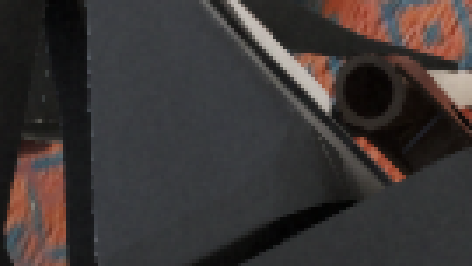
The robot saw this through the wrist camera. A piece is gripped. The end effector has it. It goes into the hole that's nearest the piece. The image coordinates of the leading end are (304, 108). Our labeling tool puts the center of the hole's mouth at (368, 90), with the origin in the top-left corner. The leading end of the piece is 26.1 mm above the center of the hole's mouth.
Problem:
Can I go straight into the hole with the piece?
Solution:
Not yet. Swing the piece's rear end 19° down in the image, pivoting on its leading end. Move the piece 3.8 mm up in the image and 8.7 mm closer to the camera. Then slide it straight in.
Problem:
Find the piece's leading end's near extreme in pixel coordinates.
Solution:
(330, 107)
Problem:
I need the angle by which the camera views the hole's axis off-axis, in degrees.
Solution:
16°
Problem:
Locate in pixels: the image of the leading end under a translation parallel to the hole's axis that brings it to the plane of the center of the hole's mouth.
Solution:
(337, 106)
